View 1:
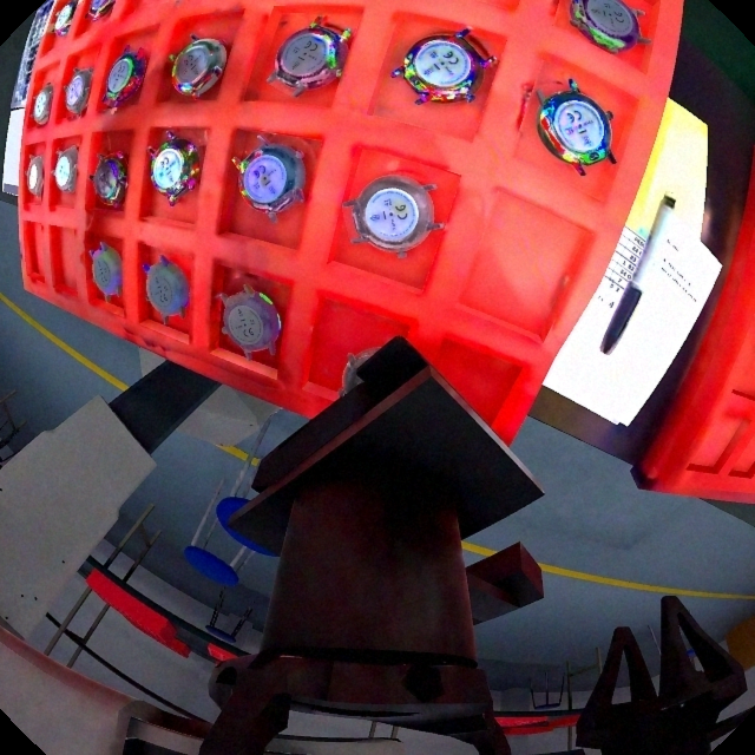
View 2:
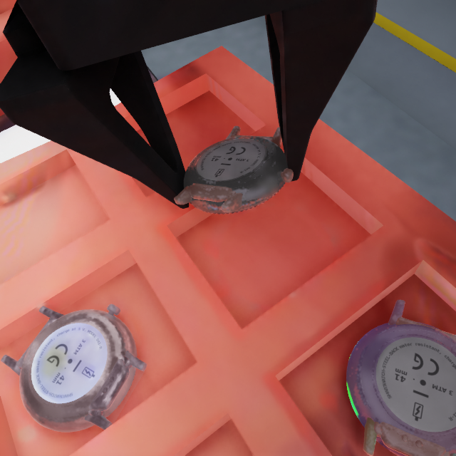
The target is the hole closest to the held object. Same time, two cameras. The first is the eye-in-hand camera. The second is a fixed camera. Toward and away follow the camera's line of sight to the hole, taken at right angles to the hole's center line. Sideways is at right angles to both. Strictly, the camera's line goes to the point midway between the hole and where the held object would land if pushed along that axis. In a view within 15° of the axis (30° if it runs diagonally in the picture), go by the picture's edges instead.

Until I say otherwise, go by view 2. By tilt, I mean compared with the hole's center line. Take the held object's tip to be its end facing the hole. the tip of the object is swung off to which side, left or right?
right
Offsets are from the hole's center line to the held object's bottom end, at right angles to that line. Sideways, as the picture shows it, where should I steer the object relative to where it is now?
Further right
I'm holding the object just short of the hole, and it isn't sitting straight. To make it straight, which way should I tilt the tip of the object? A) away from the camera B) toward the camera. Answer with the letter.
A
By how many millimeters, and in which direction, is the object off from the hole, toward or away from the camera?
17 mm away from the camera
